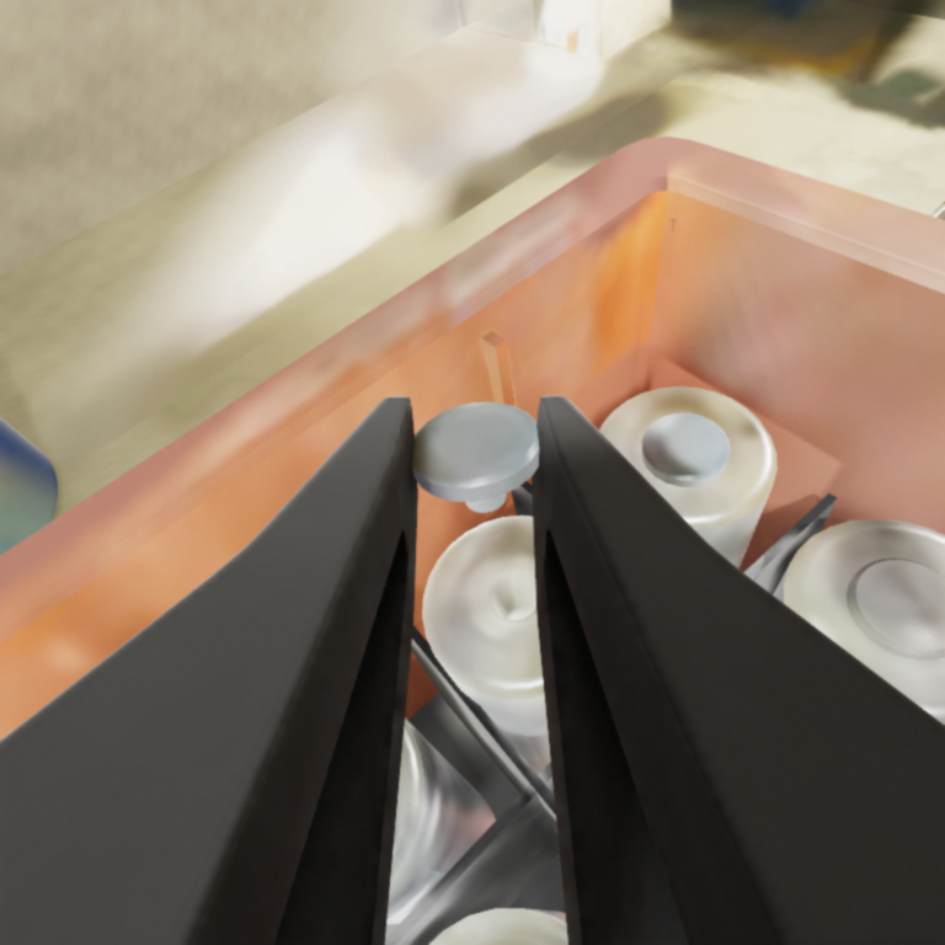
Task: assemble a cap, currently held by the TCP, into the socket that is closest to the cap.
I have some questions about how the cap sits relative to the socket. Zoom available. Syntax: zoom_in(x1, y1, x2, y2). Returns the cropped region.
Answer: zoom_in(320, 410, 640, 730)
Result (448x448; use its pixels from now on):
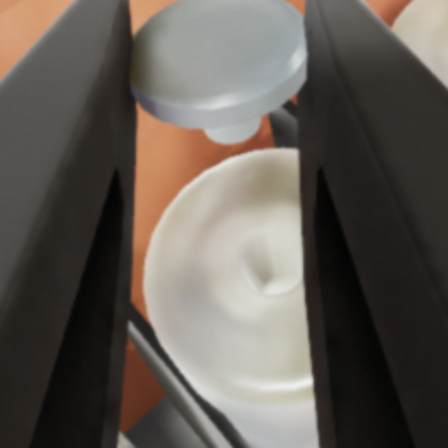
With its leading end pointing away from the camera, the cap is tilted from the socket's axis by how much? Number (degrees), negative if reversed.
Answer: -13
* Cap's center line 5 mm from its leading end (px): (223, 82)
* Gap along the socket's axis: 34.0 mm
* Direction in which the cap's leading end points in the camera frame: [0.16, 0.75, 0.65]
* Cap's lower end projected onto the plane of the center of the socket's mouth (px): (273, 274)
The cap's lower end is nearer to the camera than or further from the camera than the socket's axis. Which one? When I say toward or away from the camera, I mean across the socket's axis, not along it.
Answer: Nearer
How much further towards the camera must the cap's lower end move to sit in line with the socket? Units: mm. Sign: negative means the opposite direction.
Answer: -1.7
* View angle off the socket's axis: 25°
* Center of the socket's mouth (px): (272, 260)
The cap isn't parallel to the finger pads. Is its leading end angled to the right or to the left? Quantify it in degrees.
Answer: Right, 9°
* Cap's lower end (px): (232, 123)
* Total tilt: 14°
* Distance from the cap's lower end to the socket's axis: 1.8 mm
